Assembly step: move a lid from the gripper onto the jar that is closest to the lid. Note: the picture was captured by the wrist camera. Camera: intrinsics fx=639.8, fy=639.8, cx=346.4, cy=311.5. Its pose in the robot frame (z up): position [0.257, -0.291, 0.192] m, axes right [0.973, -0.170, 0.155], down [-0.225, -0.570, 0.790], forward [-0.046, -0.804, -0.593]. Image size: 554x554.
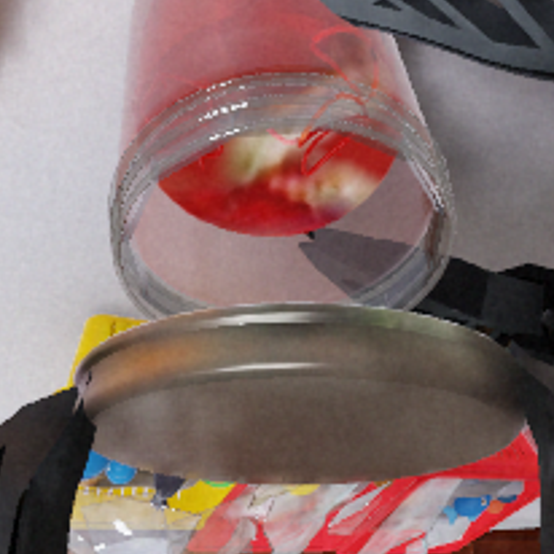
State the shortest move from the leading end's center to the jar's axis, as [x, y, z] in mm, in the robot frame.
[0.4, -4.8, 0.0]

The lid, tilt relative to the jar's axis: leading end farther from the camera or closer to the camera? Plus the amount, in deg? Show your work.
Leading end at (304,396)
10 mm back along its center line: (303,445)
If it were straight, that would be at (310,441)
The difference has a component of 4.4 px farther from the camera
At about 2.28 px/mm, that's 4.4 / 2.28 = 1.9 mm
Its rear end leans asin(1.9 / 10) = 11° that way, so its leading end points closer to the camera
=> closer, 11°

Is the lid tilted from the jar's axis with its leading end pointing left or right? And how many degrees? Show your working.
Leading end at (304,396)
10 mm back along its center line: (303,445)
If it were straight, that would be at (310,441)
The difference has a component of 6.9 px left
At about 5.22 px/mm, that's 6.9 / 5.22 = 1.3 mm
Its rear end leans asin(1.3 / 10) = 7° that way, so its leading end points right
=> right, 7°

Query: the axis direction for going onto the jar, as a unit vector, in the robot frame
[0.00, 0.00, -1.00]

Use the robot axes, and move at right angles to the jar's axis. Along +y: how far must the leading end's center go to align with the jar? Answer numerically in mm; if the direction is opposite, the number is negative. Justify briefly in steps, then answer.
Move right ≈ 1.1 mm, along [0.99, -0.15, 0.00]
Move farther from the camera ≈ 4.7 mm, along [-0.15, -0.99, 0.00]
y: 1.1 × -0.15 + 4.7 × -0.99 = -4.8 mm
=> -4.8

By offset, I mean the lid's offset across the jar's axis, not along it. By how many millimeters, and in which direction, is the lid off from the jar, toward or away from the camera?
4.7 mm toward the camera
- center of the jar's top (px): (291,263)
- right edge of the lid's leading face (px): (516,392)
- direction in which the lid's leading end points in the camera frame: [-0.02, -0.90, 0.43]
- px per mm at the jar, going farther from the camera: 2.7
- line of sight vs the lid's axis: 72°
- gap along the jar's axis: 39.7 mm
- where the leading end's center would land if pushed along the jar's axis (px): (284,250)
